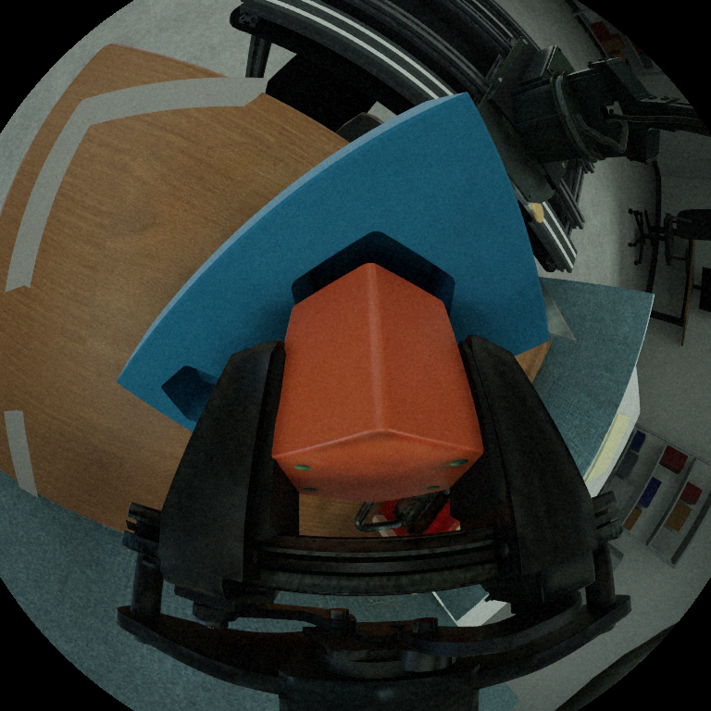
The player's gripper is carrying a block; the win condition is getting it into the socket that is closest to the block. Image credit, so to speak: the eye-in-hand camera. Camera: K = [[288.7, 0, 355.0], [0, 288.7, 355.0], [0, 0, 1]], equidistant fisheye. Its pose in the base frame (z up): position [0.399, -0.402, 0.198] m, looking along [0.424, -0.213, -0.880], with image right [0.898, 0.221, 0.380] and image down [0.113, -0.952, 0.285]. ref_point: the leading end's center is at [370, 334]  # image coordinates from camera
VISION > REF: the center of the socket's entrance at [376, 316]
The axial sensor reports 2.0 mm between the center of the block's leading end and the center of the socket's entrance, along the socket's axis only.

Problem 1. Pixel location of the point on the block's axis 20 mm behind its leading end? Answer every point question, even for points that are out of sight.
[374, 397]
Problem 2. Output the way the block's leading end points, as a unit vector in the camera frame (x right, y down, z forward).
[0.00, -0.76, 0.65]
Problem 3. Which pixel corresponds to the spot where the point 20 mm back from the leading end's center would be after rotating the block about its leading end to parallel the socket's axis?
[373, 394]
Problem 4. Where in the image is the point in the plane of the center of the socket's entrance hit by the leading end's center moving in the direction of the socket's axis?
[370, 329]
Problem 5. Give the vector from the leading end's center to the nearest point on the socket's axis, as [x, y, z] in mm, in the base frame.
[-0.4, 3.9, 2.5]
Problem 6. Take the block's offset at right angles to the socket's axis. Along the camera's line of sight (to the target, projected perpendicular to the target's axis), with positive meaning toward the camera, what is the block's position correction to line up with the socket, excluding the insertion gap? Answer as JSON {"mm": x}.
{"mm": 4.3}
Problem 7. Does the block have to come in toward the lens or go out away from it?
in
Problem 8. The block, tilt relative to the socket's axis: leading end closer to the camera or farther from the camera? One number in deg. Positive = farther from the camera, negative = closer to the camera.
-4
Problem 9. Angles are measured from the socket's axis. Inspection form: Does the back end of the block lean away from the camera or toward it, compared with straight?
The back end leans 4° away from the camera.
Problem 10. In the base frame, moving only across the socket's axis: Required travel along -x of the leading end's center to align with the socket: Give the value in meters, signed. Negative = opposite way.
0.0004
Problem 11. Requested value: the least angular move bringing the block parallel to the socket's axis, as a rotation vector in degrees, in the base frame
[-3, -1, -1]
